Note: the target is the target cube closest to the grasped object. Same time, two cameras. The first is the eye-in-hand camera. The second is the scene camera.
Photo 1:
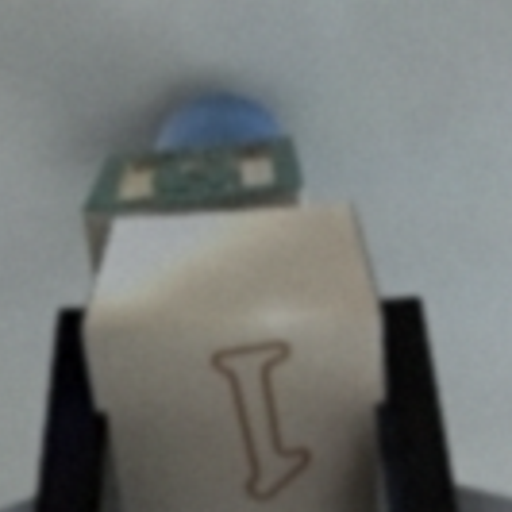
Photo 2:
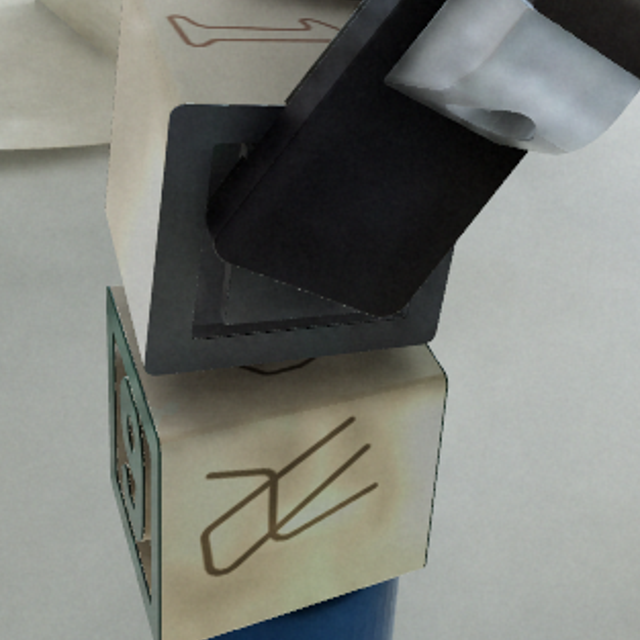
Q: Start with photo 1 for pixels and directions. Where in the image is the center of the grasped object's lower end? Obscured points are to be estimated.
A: x=242, y=312
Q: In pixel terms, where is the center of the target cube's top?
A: x=206, y=305
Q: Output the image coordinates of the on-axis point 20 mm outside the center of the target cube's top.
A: x=200, y=368
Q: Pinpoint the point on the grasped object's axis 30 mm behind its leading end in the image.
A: x=238, y=443
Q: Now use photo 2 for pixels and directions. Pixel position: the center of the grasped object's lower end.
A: x=267, y=279
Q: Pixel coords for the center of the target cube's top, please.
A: x=276, y=328
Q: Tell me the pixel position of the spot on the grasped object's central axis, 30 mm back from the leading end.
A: x=303, y=47
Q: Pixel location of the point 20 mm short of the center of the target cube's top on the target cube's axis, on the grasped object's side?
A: x=280, y=177
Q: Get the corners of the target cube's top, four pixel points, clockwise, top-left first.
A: x=104, y=282, x=365, y=241, x=451, y=375, x=156, y=446
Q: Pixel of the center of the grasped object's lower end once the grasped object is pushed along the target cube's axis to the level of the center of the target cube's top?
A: x=266, y=304
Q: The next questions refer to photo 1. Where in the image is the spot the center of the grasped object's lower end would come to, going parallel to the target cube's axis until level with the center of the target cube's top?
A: x=242, y=302
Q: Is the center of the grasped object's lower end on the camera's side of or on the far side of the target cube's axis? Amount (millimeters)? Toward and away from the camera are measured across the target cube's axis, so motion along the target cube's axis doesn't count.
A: Camera's side, 0.6 mm
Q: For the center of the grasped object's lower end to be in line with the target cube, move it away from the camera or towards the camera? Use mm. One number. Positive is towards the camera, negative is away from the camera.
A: -0.6
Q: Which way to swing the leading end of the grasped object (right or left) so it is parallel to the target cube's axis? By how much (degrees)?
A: Left, 1°
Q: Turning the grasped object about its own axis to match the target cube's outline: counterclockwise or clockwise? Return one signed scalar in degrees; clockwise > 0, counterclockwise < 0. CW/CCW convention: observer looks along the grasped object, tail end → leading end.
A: -2
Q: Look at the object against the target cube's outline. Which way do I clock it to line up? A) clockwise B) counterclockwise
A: B
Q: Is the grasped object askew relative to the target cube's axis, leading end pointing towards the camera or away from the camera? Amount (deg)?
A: Towards, 6°
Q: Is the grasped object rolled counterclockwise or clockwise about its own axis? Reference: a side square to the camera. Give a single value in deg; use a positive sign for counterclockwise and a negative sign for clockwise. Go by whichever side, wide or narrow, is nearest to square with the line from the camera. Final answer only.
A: 7
